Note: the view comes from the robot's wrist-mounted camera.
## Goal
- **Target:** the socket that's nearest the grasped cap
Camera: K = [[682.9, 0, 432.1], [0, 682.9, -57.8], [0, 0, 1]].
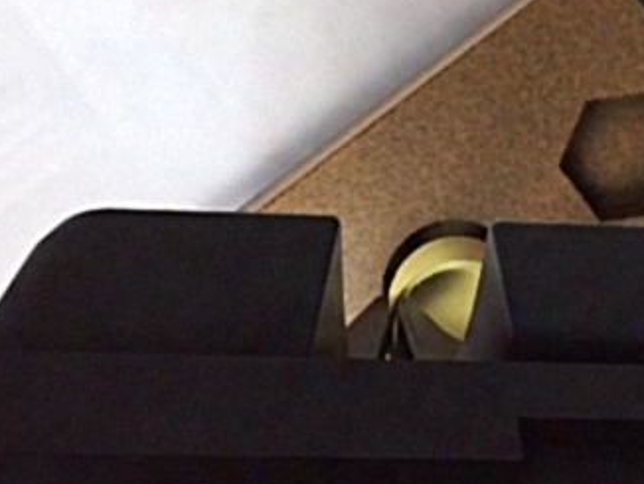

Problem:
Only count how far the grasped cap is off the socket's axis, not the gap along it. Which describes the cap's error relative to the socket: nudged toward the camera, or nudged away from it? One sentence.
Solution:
It's nudged away from the camera.

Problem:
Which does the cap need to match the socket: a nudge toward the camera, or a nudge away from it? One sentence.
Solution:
It needs a nudge toward the camera.

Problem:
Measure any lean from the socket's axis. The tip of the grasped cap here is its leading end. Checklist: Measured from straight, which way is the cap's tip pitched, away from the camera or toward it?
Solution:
The tip is pitched 2° away from the camera.

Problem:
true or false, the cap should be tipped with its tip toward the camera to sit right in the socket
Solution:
true
